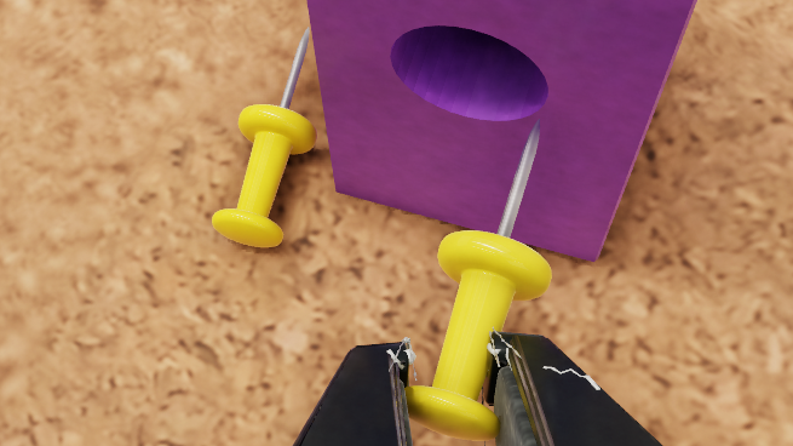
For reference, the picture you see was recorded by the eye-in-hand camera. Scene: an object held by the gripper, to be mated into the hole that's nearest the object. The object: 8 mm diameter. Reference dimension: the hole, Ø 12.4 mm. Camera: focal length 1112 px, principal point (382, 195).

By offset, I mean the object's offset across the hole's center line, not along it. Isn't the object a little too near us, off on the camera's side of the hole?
Yes
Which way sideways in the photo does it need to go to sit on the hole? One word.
left
